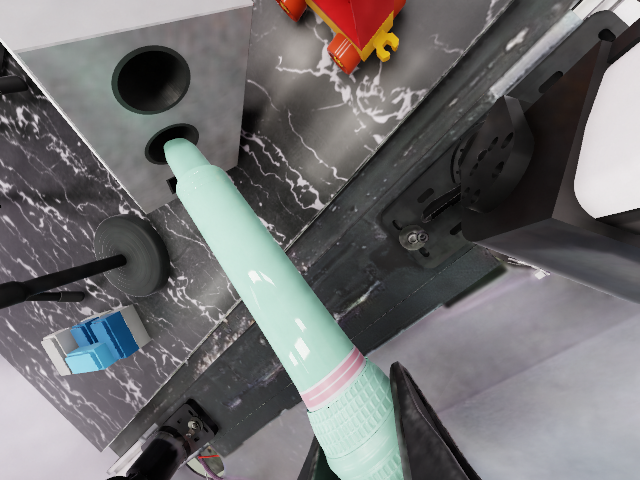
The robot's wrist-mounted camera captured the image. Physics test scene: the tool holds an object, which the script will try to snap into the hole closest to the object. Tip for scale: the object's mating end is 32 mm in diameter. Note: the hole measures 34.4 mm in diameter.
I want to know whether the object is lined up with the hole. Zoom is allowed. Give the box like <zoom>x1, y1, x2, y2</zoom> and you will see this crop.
<zoom>100, 80, 300, 280</zoom>
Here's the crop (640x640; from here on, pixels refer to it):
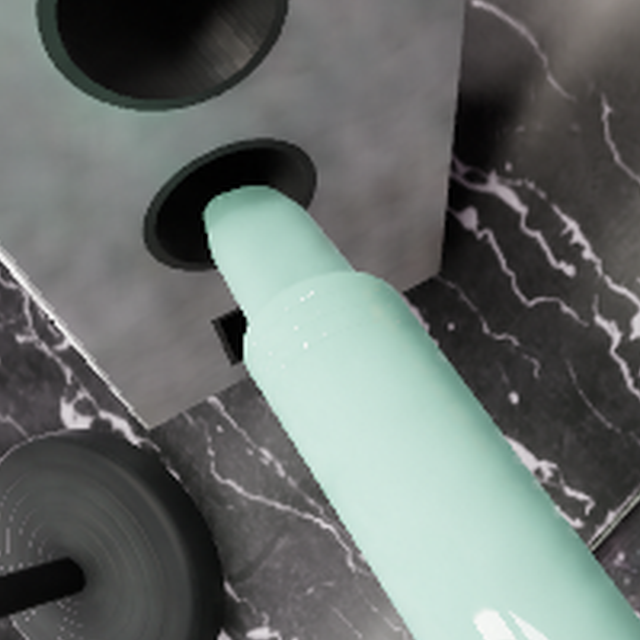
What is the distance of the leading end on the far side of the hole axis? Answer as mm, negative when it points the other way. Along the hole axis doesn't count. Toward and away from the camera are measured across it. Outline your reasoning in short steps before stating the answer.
Leading end at [245, 213], hole at [235, 208]
Gap along the axis ≈ 6.2 mm
Pushed straight in, it lands at [226, 190]
Its miss has a component of 20.4 px closer to the camera
Scale that way ≈ 3.02 px/mm
Offset = 20.4 / 3.02 = 6.8 mm
Final answer: -6.8
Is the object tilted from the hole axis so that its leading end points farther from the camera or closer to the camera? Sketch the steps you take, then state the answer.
If it were straight, the object would be seen about 59° from end-on
It's seen about 43° from end-on
Its tail end leans 59 - 43 = 16° closer to the camera, so its leading end points farther from the camera
Final answer: Farther
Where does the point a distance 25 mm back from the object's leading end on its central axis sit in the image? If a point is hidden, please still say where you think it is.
[301, 295]
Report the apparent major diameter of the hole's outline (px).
164
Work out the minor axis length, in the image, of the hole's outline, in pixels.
99
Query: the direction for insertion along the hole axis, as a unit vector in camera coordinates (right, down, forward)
[-0.64, -0.77, -0.04]
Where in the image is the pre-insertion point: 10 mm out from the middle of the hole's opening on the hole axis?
[265, 244]
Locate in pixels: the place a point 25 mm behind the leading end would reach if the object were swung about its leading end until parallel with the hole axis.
[323, 306]
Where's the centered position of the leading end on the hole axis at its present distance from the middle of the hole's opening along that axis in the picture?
[254, 230]
